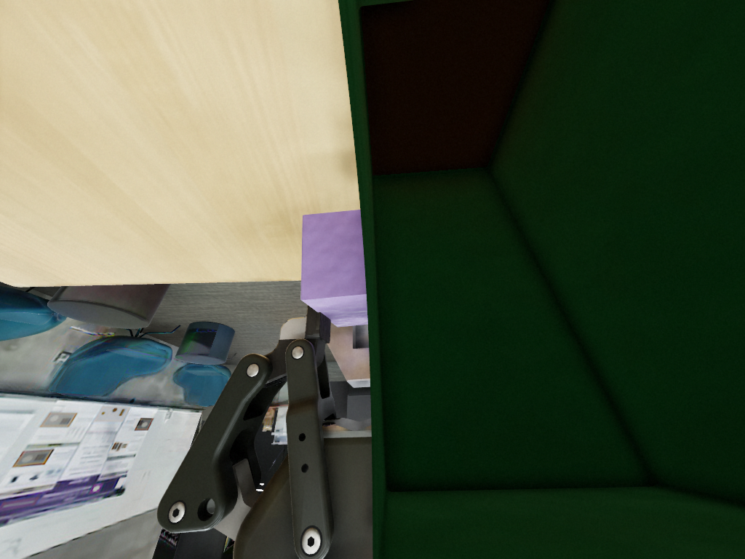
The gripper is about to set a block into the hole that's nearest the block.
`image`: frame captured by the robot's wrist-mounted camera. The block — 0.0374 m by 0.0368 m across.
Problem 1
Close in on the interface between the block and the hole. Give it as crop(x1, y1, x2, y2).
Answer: crop(260, 110, 540, 390)
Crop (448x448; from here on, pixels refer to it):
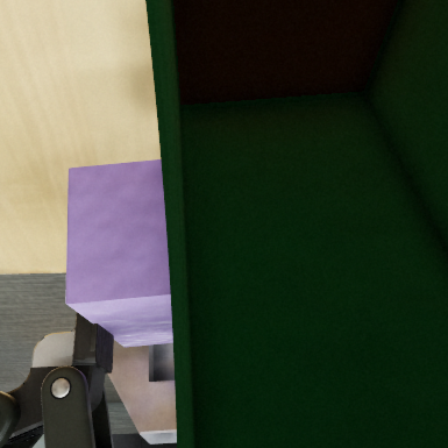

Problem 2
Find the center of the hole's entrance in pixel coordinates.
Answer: x=191, y=335

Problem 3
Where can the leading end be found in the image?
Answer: x=163, y=300

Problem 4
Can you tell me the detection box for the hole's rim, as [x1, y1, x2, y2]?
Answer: [148, 293, 240, 382]

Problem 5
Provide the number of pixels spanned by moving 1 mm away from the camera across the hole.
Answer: 2.1

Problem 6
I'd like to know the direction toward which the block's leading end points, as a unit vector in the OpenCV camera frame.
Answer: [0.03, 0.33, 0.94]

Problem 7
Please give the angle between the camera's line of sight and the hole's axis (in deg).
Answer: 23°

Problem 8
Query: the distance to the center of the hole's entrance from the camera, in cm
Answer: 16.0 cm

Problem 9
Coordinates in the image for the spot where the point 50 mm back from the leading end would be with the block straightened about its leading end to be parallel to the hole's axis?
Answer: x=146, y=229

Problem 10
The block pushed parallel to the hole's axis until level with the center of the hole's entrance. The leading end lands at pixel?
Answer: x=165, y=308

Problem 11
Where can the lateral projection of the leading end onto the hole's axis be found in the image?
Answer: x=190, y=328

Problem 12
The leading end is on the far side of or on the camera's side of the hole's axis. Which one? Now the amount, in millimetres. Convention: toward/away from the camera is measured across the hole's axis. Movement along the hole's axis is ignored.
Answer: far side, 15.2 mm

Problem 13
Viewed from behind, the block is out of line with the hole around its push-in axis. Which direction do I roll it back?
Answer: Clockwise

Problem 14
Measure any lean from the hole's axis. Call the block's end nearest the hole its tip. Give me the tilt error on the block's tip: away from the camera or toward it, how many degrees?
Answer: Away from the camera, 13°

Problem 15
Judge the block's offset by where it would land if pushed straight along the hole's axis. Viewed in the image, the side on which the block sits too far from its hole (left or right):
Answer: Left
